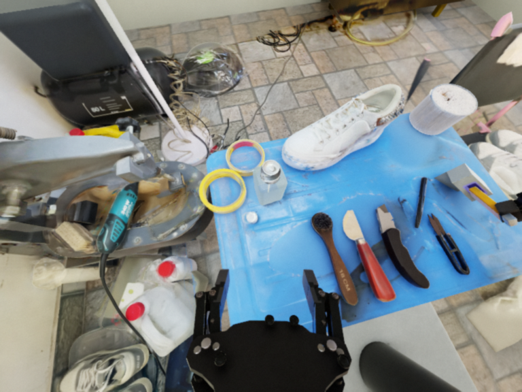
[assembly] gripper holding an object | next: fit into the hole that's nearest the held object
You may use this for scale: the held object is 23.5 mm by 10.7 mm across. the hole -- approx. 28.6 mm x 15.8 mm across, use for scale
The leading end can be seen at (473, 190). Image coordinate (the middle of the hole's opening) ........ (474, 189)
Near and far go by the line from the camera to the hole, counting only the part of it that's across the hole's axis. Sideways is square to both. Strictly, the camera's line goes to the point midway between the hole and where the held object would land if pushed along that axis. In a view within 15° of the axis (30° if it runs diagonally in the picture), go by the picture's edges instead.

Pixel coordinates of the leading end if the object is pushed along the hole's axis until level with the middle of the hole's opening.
(471, 188)

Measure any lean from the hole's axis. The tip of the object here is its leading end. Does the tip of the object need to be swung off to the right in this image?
Yes.

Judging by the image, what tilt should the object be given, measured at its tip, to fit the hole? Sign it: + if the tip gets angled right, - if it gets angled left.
14°

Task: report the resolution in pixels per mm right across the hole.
0.8

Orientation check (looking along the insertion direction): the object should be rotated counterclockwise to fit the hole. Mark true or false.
True

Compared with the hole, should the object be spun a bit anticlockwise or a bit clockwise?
anticlockwise

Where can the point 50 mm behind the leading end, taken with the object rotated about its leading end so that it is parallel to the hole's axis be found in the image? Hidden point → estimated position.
(482, 206)

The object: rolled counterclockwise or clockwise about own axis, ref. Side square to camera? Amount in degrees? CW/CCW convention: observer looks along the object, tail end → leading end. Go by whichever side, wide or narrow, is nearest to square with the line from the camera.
clockwise, 15°

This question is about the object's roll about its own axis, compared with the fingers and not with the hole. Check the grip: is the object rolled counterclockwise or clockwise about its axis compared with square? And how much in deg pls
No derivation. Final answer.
clockwise, 8°

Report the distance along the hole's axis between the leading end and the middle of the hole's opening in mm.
Unclear from this far: about 0 to 25 mm. A closer look would settle it.

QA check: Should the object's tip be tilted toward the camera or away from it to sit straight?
The tip should be tilted 18° away from the camera.

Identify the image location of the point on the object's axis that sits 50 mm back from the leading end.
(495, 209)

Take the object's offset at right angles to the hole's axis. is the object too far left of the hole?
yes

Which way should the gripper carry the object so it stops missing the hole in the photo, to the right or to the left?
It should carry it to the right.

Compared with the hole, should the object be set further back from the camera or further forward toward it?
Further back

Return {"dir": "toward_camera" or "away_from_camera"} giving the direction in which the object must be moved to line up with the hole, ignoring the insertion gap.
{"dir": "away_from_camera"}

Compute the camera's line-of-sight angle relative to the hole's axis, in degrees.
36°
